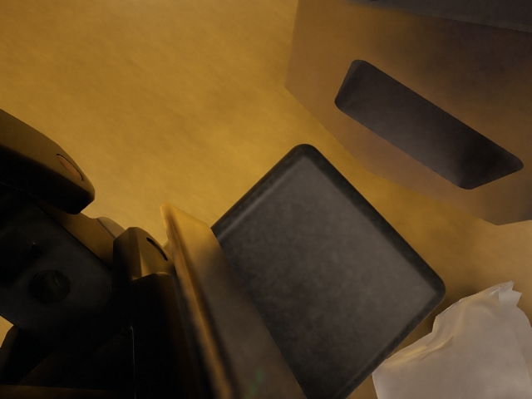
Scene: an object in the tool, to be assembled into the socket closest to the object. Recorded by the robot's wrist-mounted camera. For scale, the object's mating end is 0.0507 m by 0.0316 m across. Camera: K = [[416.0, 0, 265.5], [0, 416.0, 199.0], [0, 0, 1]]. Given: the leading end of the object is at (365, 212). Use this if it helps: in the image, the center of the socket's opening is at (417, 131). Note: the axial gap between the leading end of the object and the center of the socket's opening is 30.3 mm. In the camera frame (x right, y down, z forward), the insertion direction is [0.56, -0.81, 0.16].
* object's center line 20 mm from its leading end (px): (311, 265)
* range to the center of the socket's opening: 12.9 cm
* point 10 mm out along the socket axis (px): (399, 158)
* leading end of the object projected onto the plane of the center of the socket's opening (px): (423, 121)
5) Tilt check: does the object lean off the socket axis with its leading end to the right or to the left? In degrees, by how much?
13° right
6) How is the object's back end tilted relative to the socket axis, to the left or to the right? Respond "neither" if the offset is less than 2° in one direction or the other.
left
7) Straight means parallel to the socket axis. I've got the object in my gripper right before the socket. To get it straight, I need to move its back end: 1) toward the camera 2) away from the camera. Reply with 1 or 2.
1
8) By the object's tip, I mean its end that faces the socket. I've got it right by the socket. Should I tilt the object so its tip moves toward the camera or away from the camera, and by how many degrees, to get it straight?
Tip away from the camera, 5°
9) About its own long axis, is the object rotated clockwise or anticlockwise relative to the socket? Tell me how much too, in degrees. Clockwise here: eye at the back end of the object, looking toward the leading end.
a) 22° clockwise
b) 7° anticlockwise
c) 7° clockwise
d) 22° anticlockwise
c
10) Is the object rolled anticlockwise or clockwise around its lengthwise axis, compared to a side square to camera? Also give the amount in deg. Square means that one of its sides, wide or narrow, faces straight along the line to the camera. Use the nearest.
13° clockwise
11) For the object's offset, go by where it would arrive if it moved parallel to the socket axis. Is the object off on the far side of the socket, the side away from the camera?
No
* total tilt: 13°
